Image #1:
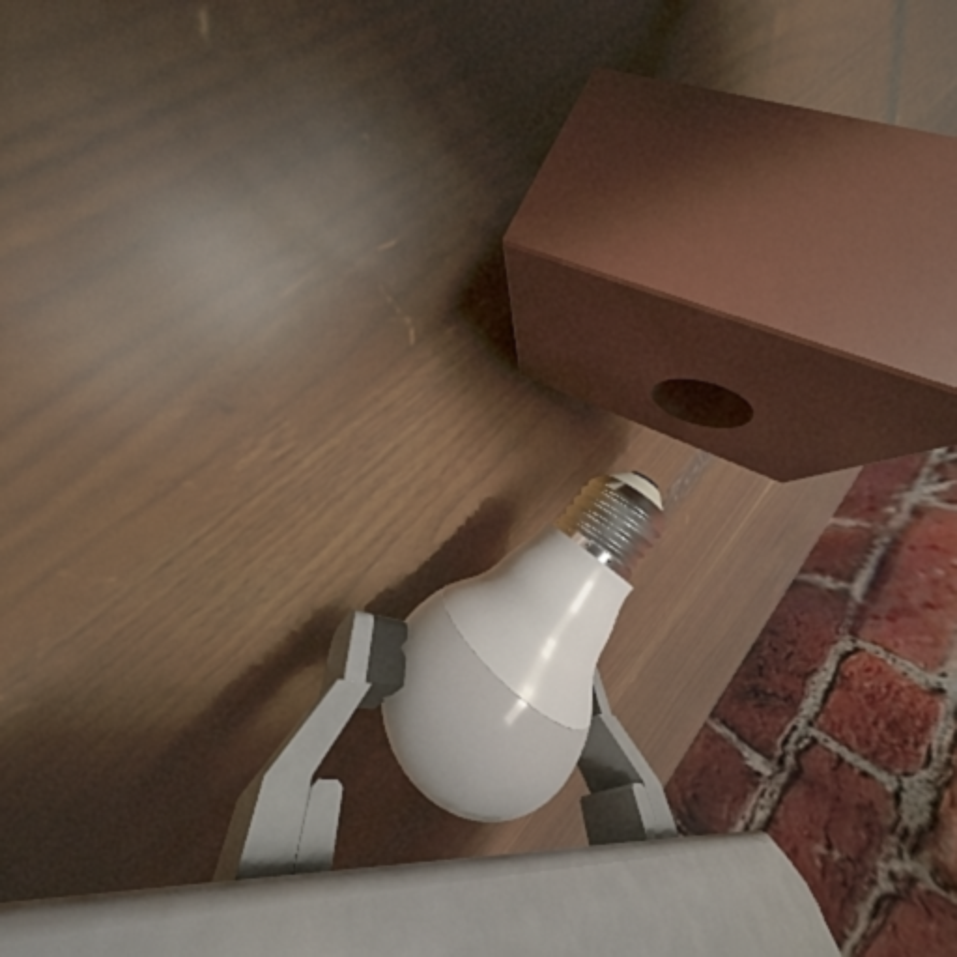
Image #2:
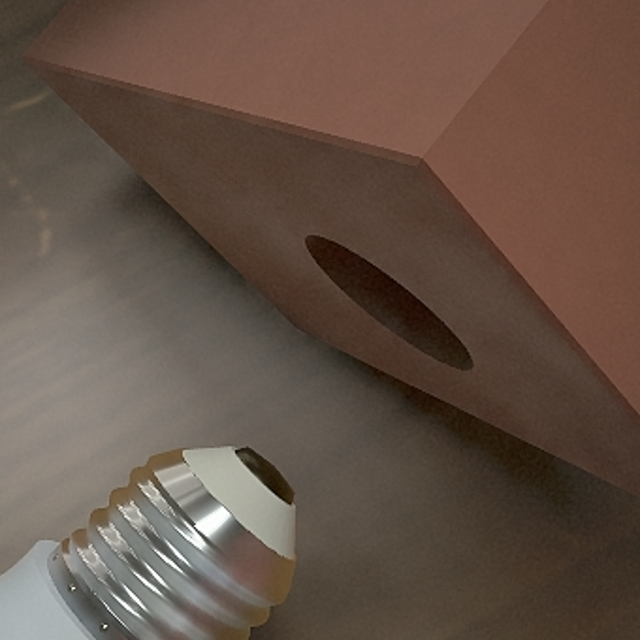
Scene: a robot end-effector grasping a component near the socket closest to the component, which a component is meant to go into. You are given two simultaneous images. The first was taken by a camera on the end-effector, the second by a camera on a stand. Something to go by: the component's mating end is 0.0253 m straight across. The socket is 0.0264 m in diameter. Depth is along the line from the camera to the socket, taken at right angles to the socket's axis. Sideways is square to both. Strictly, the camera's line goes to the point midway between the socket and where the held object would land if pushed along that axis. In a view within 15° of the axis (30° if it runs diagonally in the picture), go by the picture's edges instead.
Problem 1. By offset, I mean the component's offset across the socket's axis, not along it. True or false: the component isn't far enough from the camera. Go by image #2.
False

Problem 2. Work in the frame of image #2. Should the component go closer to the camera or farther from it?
Closer

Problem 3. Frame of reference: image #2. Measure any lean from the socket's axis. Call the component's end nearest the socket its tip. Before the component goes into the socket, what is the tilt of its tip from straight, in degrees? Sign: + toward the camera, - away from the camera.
+10°

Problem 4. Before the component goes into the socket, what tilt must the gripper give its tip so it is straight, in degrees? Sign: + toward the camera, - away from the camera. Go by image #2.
-10°

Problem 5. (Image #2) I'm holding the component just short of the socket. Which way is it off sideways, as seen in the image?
Right.

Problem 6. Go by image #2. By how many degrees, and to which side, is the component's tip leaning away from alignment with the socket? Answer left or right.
5 degrees, right

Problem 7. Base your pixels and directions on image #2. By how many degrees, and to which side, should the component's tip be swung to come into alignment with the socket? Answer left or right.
5 degrees, left
